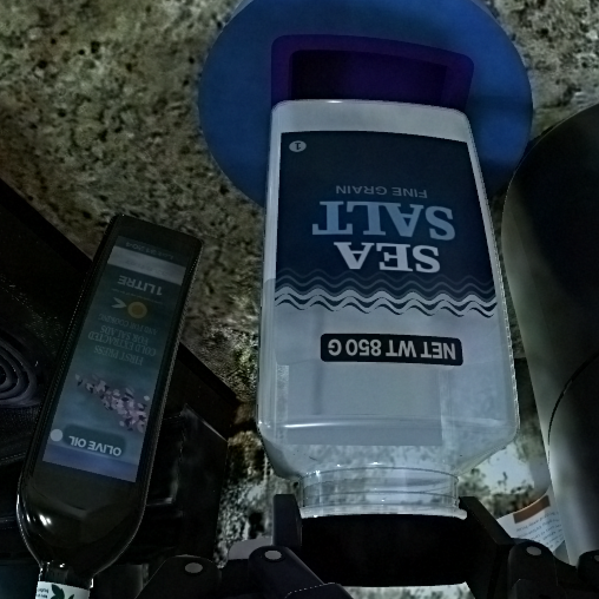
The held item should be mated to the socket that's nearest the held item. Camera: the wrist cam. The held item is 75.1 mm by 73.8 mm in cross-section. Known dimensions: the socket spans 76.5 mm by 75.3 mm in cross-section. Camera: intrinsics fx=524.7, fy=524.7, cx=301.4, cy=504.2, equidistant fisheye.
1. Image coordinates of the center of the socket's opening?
[366, 121]
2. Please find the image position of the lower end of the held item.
[364, 161]
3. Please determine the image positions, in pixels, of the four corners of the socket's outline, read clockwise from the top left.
[287, 47], [458, 65], [428, 189], [287, 175]
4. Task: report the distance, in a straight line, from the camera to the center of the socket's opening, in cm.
27.5 cm
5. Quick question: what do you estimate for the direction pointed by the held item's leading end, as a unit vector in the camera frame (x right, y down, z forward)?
[0.01, -0.99, 0.12]
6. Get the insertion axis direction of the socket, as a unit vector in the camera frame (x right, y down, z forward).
[0.07, -0.94, 0.33]
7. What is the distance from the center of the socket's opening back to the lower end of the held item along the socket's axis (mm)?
46.6 mm
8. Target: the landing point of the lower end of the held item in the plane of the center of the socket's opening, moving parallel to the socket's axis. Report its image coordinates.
[363, 112]
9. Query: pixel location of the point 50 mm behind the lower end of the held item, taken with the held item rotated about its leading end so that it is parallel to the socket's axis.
[364, 236]
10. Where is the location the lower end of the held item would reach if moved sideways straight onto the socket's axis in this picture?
[367, 171]
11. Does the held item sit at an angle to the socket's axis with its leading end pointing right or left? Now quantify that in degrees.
Left, 2.5°
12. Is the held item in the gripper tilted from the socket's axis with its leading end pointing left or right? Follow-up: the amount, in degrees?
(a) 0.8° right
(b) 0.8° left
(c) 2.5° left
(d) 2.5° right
c
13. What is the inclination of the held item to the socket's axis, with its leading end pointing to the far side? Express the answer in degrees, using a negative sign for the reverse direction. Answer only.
-12.6
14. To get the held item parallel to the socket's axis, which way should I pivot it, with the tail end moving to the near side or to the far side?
Near side
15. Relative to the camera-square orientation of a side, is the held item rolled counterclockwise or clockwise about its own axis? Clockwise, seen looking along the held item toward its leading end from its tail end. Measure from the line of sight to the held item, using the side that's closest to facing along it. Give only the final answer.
Clockwise
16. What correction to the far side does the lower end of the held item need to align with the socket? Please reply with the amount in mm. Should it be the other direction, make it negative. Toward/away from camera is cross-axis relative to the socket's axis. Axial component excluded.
5.2
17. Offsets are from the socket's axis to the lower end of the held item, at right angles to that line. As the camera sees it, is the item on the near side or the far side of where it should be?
the near side
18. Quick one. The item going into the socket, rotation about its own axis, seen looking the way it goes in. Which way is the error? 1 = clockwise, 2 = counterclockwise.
2
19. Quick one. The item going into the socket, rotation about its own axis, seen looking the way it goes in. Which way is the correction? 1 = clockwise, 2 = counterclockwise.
1
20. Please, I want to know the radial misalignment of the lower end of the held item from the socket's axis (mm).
5.3 mm
